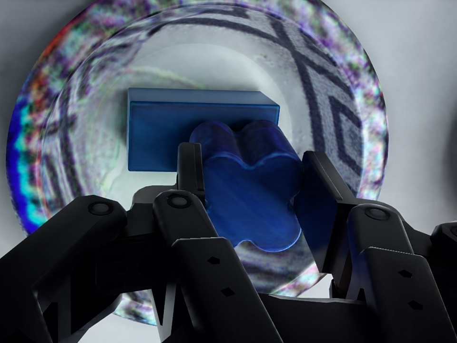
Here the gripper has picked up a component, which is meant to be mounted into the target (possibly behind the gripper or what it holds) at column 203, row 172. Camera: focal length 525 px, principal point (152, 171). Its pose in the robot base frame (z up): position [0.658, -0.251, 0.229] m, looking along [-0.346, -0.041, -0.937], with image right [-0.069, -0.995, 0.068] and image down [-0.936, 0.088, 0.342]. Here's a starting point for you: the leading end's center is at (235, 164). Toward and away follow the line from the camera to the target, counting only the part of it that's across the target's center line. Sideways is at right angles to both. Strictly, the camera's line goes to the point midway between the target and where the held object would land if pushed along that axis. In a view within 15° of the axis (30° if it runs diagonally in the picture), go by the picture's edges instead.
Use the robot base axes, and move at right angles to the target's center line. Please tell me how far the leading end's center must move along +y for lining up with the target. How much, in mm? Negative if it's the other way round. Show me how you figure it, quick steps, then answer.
Move right ≈ -12.3 mm, along [0.43, -0.90, 0.00]
Move farther from the camera ≈ -2.2 mm, along [-0.90, -0.43, 0.00]
y: -12.3 × -0.9 + -2.2 × -0.43 = 12.0 mm
=> 12.0
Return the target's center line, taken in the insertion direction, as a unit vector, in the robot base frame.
[0.00, 0.00, -1.00]
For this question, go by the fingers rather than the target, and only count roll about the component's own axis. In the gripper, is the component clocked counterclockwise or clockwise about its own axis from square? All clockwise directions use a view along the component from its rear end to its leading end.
counterclockwise
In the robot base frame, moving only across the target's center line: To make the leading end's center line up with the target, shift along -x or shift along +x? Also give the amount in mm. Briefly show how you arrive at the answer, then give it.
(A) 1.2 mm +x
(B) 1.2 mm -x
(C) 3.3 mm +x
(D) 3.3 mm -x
Move right ≈ -12.3 mm, along [0.43, -0.90, 0.00]
Move farther from the camera ≈ -2.2 mm, along [-0.90, -0.43, 0.00]
x: -12.3 × 0.43 + -2.2 × -0.9 = -3.3 mm
=> D
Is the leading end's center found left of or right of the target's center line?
right
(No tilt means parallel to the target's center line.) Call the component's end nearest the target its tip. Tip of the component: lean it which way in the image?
Left
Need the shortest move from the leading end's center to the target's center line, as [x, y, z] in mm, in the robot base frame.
[-3.4, 12.1, 0.0]
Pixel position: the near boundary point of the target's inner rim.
(120, 28)
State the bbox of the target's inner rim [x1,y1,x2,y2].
[39, 3, 361, 308]
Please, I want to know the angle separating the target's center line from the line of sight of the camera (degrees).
22 degrees
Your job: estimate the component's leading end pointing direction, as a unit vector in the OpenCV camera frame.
[0.03, -0.38, 0.92]
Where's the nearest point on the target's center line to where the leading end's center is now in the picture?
(204, 175)
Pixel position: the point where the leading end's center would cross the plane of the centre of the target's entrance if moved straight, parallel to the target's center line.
(233, 161)
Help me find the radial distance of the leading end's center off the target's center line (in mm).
12.5 mm
